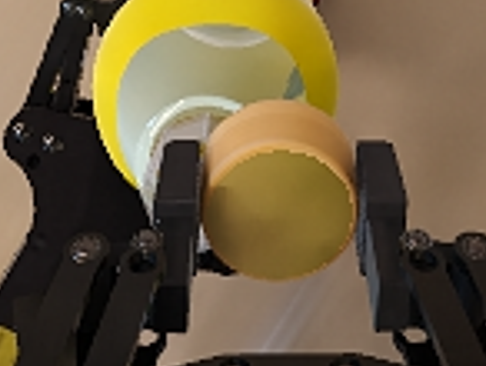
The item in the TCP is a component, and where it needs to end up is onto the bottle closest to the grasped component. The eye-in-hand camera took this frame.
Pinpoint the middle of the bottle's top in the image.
(202, 194)
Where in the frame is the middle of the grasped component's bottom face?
(277, 167)
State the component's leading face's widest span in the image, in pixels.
152 px
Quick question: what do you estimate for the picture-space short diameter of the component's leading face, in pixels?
135 px
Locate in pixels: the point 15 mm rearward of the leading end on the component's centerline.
(279, 211)
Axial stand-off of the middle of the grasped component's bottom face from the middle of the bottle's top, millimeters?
4 mm
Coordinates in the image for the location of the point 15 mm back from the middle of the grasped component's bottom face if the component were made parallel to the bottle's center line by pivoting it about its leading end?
(279, 203)
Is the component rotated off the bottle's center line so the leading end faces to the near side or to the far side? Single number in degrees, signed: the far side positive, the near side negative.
-7
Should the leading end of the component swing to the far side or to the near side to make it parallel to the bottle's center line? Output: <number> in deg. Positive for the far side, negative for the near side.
7
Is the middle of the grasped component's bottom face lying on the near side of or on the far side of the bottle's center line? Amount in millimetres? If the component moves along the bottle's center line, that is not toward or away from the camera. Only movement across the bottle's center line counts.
Near side, 9 mm
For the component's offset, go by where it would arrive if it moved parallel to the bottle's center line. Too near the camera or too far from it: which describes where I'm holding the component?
Too near the camera.
